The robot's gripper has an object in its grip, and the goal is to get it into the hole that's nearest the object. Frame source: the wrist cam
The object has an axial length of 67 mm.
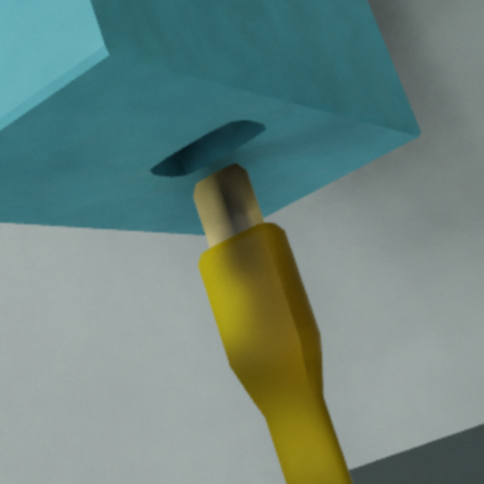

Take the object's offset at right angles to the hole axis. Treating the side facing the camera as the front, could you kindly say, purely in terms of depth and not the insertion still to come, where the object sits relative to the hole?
Behind it
